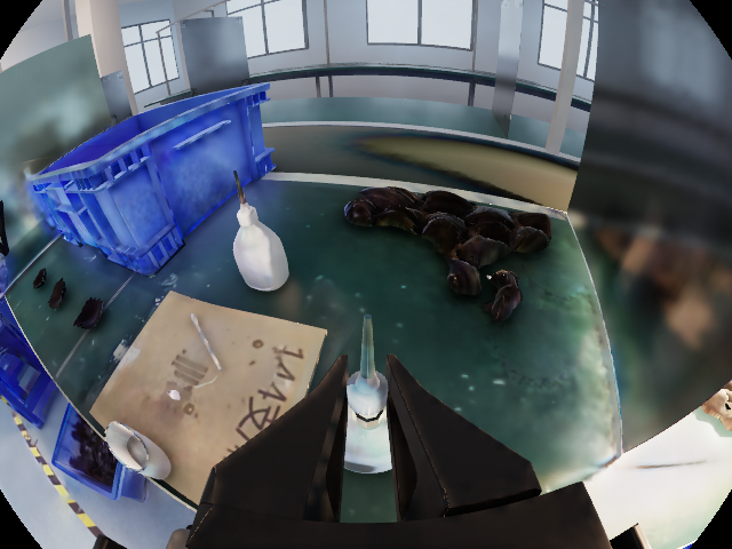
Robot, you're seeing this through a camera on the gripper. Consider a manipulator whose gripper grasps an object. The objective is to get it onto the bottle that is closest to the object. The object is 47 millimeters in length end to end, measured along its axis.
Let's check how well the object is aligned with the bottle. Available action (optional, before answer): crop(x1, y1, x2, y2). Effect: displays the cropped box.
crop(320, 310, 440, 430)
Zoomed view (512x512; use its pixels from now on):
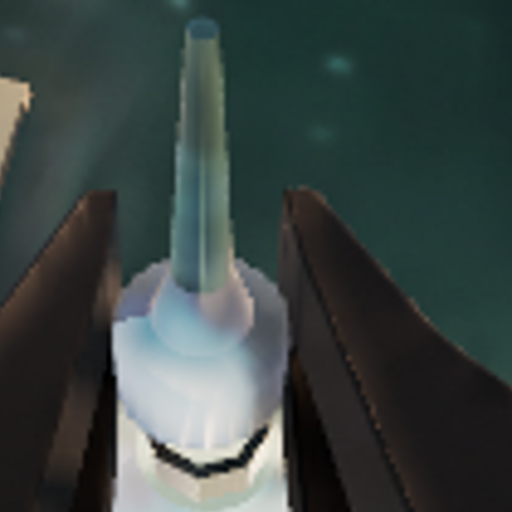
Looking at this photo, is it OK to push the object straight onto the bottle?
No. Tilt the object's upper end 7.8° to the near side, pivoting on its leading end. Shift the object 3.2 mm to the near side. Then push it straight on.
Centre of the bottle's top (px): (206, 419)
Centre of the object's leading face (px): (200, 377)
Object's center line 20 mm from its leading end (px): (200, 258)
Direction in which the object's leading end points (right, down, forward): [0.00, 0.81, 0.59]
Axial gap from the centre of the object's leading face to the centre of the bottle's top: 3.1 mm
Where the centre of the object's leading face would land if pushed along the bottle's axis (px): (201, 388)
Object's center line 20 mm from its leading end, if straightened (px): (195, 287)
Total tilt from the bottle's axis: 8.0°
